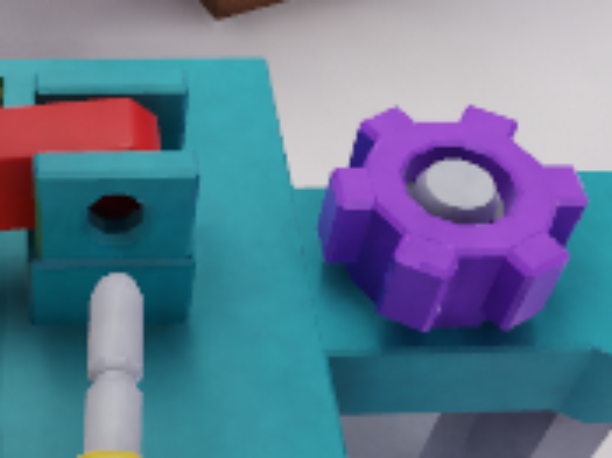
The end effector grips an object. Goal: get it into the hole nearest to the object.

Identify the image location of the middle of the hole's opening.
(116, 219)
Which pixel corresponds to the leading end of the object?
(117, 281)
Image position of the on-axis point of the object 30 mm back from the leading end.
(112, 450)
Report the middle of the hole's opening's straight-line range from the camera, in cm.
19.1 cm
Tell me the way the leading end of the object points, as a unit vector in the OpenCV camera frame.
[0.02, -0.83, 0.56]
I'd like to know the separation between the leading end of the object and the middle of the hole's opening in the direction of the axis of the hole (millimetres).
21 mm
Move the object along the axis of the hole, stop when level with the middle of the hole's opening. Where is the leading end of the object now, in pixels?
(113, 186)
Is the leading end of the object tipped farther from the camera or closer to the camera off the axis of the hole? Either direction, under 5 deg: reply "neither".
neither
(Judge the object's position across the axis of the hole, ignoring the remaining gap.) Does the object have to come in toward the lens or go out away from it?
out
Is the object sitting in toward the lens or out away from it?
in
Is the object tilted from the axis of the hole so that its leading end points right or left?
right
